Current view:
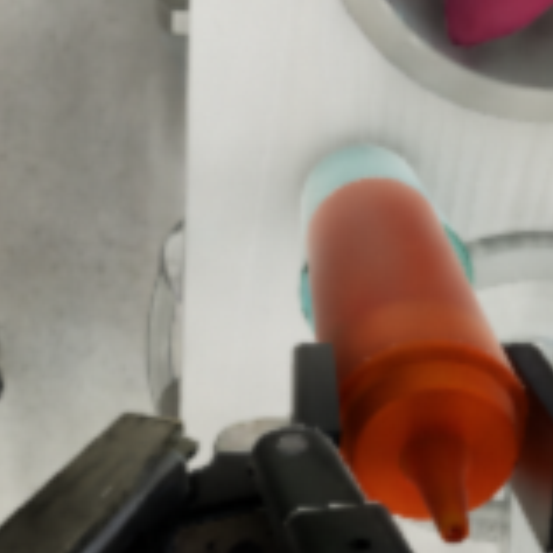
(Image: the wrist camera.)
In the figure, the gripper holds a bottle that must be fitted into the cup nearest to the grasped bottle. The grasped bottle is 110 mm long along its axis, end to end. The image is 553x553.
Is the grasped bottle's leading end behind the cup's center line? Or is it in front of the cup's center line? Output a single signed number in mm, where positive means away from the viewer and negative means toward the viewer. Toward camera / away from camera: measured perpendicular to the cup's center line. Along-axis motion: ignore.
-19.6
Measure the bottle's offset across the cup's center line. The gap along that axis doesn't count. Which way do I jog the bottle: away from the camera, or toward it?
away
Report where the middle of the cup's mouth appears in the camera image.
(386, 290)
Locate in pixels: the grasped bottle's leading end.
(371, 239)
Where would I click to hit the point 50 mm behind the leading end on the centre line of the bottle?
(399, 336)
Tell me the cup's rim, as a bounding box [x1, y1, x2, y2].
[304, 212, 470, 361]
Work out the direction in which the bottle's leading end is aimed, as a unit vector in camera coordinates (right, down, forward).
[0.02, -0.49, 0.87]
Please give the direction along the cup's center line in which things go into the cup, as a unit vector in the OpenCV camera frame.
[0.01, -0.49, 0.87]
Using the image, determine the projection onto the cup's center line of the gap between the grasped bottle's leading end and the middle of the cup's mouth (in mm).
8.3 mm
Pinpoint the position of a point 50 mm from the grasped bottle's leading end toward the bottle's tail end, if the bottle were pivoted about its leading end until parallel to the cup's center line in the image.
(400, 337)
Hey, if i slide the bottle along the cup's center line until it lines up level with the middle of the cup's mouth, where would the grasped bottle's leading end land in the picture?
(368, 226)
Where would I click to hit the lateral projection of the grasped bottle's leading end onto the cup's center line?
(390, 304)
